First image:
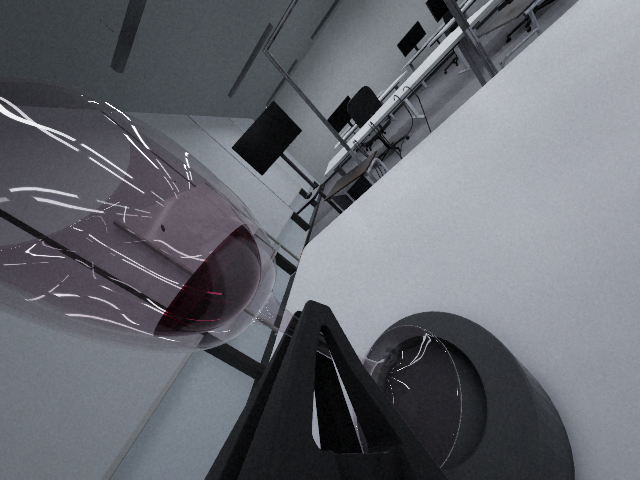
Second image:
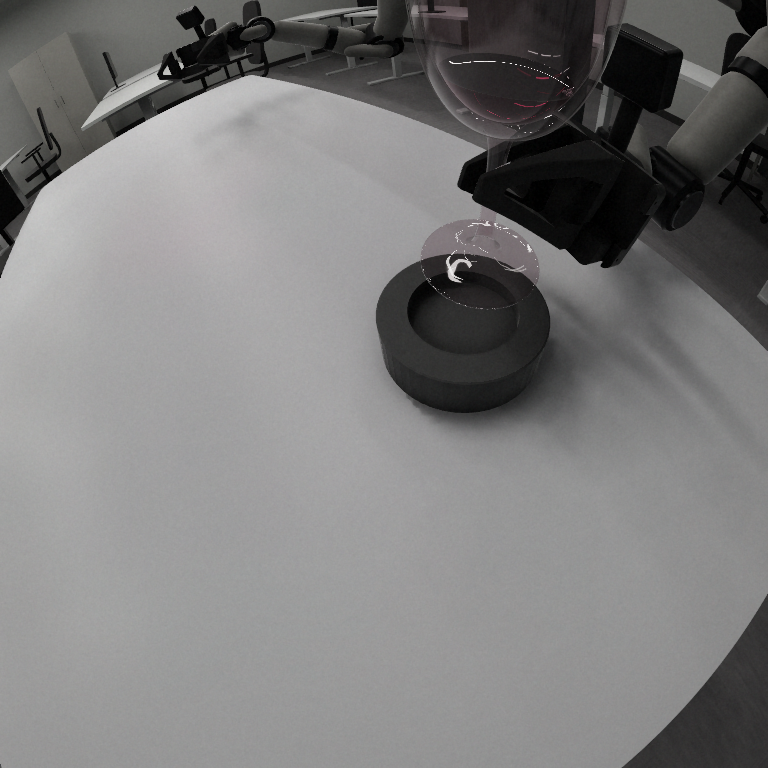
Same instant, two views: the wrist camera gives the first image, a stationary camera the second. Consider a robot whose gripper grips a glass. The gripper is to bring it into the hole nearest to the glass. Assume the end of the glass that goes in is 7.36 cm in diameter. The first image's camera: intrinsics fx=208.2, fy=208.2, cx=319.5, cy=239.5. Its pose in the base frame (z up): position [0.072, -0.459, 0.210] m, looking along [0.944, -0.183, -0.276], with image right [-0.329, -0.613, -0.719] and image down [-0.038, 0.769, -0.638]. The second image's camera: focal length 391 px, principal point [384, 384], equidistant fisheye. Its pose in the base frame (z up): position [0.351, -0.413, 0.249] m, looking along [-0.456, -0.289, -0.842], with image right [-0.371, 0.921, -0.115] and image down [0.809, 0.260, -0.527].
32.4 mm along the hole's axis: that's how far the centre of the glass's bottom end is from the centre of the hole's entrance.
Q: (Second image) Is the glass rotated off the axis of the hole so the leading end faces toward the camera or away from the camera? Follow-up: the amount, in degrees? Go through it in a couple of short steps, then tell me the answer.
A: Leading end at [480, 262]
50 mm back along its center line: [490, 198]
If it were straight, that would be at [484, 192]
The difference has a component of 5.2 px toward the camera
At about 0.94 px/mm, that's 5.2 / 0.94 = 5.5 mm
Its rear end leans asin(5.5 / 50) = 6° that way, so its leading end points away from the camera
Answer: Away, 6°
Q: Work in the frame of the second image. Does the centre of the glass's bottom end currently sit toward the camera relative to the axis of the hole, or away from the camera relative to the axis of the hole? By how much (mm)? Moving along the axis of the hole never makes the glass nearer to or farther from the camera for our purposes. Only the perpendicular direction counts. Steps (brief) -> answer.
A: The second image: leading end at [480, 262], hole at [463, 308]
The first image: leading end at [398, 388], hole at [421, 389]
Let g be the gap along the axis, d the offset away from the second image's camera, and s the offset to the right in the second image
s ≈ 8.3 mm
In the second image it looks 29.3 mm out along the axis: 0.68 g + 0.73 d - 0.02 s = 29.3
In the first image it looks 9.7 mm out along the axis: 0.57 g - 0.82 d - 0.08 s = 9.7
Solving: g = 32.6 mm, d = 10.0 mm
Answer: Away, 10.0 mm
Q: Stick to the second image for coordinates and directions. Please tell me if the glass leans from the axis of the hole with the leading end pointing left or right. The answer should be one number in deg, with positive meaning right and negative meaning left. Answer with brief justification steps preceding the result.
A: Leading end at [480, 262]
50 mm back along its center line: [490, 198]
If it were straight, that would be at [484, 192]
The difference has a component of 6.0 px right
At about 1.91 px/mm, that's 6.0 / 1.91 = 3.1 mm
Its rear end leans asin(3.1 / 50) = 4° that way, so its leading end points left
Answer: -4
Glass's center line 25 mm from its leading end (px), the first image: [365, 369]
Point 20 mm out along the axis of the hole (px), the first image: [403, 375]
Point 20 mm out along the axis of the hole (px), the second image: [464, 286]
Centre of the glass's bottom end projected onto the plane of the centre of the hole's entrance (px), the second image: [476, 299]
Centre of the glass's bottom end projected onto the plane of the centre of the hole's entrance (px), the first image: [430, 412]
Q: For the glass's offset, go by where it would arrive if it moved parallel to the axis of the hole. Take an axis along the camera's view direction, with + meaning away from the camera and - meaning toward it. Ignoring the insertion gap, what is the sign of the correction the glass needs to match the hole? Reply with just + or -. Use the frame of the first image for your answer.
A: +
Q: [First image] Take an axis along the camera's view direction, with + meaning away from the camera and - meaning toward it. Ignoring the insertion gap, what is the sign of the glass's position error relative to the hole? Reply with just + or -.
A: -
